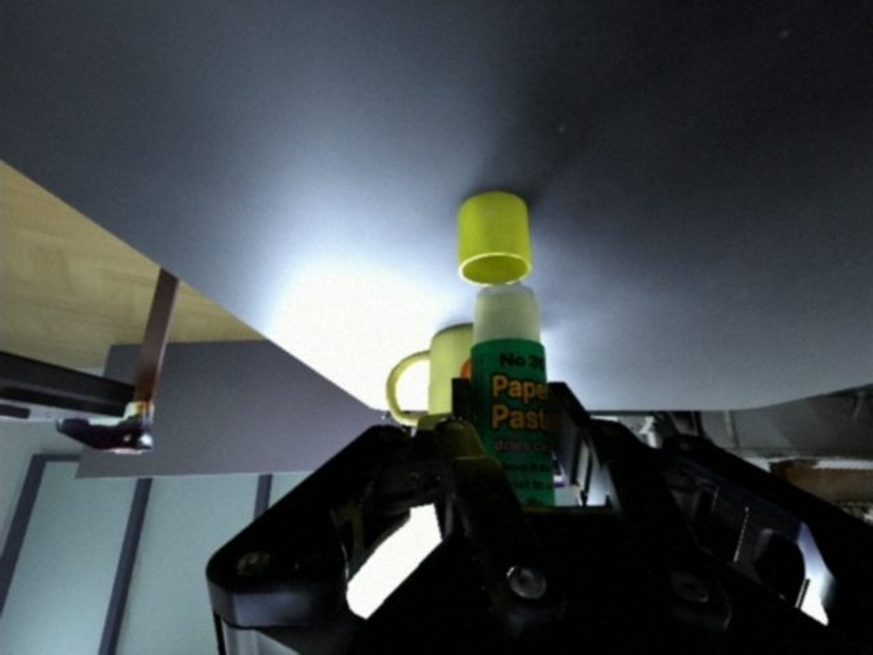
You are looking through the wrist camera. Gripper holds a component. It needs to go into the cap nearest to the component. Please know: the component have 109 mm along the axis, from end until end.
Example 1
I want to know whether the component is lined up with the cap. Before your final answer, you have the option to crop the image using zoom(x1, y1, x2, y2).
zoom(360, 190, 750, 580)
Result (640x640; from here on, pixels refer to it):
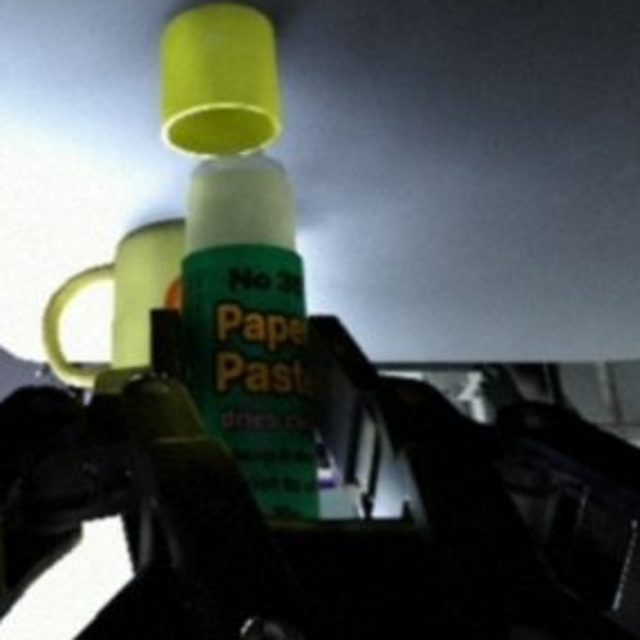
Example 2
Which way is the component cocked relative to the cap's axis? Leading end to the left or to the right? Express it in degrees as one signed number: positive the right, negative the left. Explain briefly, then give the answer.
Leading end at [237, 173]
50 mm back along its center line: [244, 366]
If it were straight, that would be at [247, 367]
The difference has a component of 2.5 px to the left
At about 4.3 px/mm, that's 2.5 / 4.3 = 0.6 mm
Its tail end leans asin(0.6 / 50) = 1° that way, so its leading end points to the right
Final answer: 1
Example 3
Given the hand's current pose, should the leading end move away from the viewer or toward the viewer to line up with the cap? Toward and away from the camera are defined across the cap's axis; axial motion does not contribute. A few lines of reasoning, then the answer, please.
Leading end at [237, 173], cap at [220, 133]
Gap along the axis ≈ 8.9 mm
Pushed straight in, it lands at [236, 142]
Its miss has a component of 10.7 px away from the viewer
Scale that way ≈ 1.69 px/mm
Offset = 10.7 / 1.69 = 6.3 mm
Final answer: Toward
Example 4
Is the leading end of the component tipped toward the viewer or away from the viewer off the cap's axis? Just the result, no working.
Away
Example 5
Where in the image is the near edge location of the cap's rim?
[218, 106]
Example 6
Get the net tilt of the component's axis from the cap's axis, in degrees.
2
